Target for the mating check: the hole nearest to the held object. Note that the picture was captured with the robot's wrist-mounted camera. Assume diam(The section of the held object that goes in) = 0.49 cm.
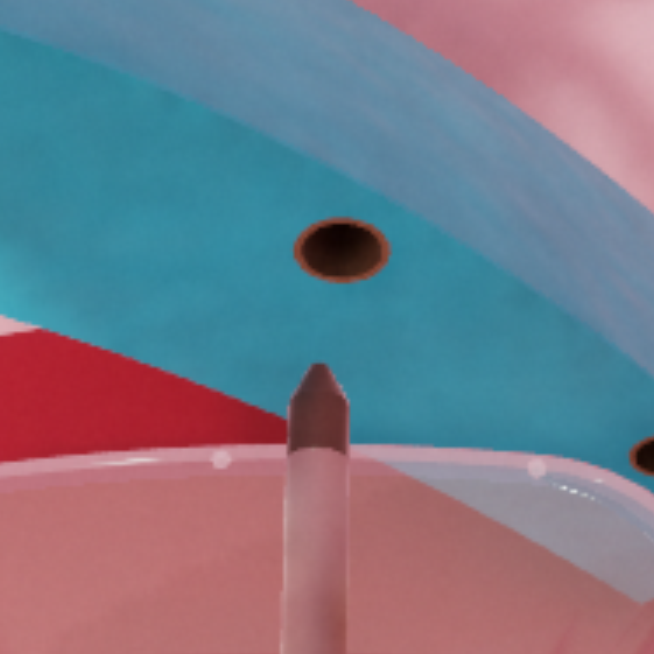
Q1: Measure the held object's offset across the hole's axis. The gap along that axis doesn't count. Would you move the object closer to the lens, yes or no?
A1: No
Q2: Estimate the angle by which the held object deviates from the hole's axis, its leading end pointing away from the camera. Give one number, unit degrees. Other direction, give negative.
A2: -10
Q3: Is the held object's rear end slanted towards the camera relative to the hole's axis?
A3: no
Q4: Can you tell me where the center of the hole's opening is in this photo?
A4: (341, 251)
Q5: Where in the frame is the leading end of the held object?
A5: (319, 365)
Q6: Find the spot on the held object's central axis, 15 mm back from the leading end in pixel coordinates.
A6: (316, 526)
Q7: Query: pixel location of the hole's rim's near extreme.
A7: (342, 223)
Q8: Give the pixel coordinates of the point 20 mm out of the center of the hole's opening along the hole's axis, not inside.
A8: (342, 393)
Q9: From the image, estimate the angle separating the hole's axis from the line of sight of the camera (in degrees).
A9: 41
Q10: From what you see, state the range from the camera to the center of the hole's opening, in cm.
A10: 11.0 cm
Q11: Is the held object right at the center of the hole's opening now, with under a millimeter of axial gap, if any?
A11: no
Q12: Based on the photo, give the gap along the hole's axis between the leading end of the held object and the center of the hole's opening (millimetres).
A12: 23
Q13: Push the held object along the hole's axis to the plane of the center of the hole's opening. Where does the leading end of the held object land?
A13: (320, 201)
